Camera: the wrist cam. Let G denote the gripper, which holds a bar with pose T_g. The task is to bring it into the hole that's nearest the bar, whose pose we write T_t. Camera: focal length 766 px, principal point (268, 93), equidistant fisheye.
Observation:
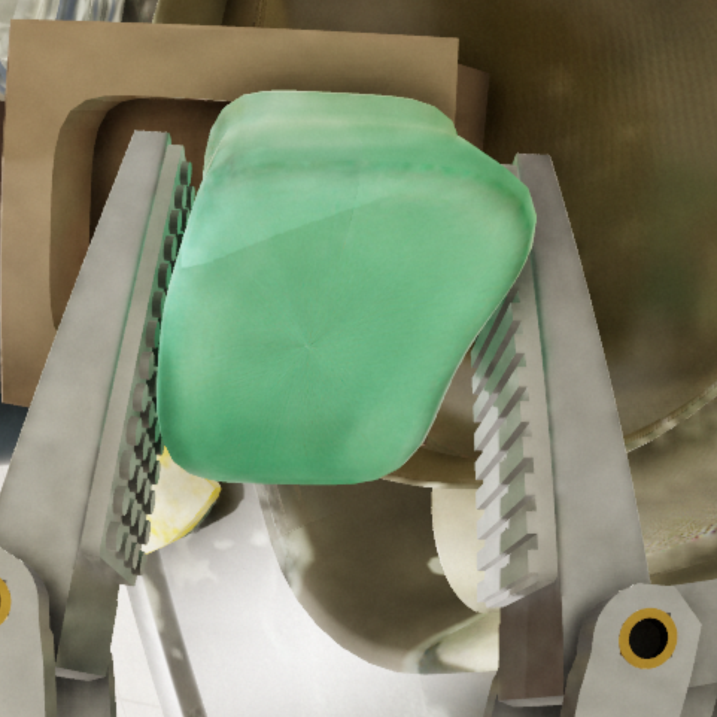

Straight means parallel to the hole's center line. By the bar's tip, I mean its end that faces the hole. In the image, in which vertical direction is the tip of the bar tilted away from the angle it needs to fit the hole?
Up

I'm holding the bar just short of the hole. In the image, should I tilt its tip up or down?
Down

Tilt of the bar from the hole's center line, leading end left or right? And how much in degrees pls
left, 1 degree

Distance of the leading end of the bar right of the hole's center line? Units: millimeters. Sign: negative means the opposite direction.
27.5

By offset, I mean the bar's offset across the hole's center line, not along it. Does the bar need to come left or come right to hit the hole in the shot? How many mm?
Left, 27.5 mm

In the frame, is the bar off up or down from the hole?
up

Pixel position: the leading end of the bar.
(327, 237)

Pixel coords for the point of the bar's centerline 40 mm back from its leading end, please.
(330, 335)

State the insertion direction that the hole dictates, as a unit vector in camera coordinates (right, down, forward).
[0.08, 0.02, 1.00]

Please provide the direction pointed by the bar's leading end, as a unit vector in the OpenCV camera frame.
[0.07, -0.09, 0.99]

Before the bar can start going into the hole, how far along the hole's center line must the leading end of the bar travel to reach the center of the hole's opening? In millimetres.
3.7 mm

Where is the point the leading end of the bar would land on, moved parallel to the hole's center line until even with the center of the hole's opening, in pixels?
(328, 233)
